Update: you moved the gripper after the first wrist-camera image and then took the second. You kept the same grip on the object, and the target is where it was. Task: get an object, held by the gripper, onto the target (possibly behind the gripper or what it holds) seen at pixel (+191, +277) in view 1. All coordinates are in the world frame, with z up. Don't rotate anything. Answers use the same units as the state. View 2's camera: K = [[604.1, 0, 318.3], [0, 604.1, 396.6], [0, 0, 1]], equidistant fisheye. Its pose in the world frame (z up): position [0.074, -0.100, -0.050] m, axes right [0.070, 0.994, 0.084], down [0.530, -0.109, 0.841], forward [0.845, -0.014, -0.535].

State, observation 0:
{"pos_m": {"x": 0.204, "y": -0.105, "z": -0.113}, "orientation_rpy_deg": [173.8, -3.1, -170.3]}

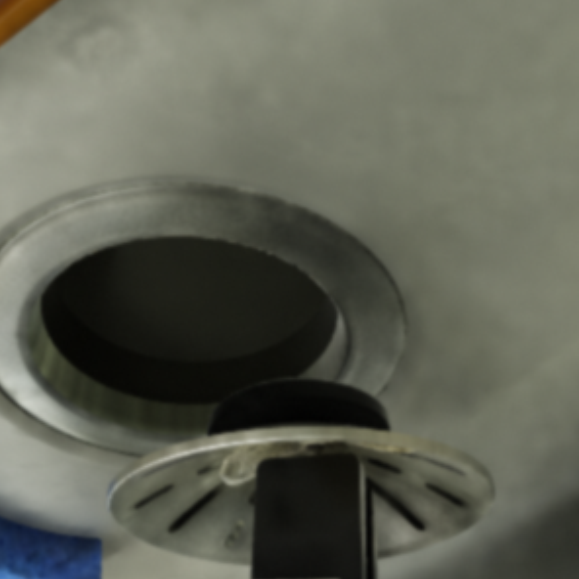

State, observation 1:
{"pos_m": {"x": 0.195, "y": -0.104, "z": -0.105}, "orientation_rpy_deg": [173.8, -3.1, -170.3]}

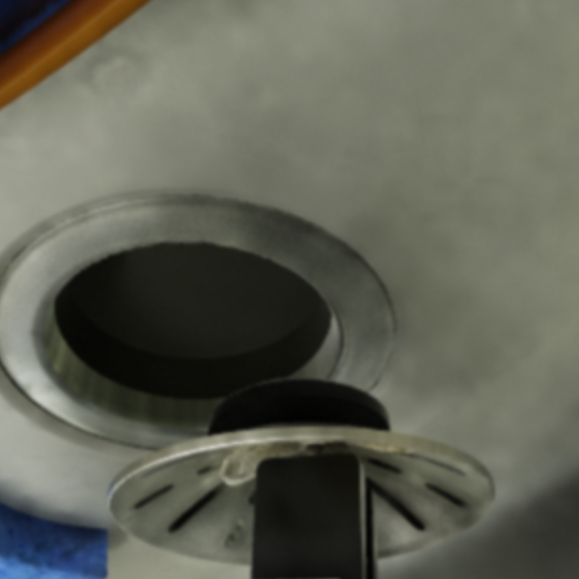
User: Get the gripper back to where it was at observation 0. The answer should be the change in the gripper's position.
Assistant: {"x": 0.009, "y": -0.001, "z": -0.008}
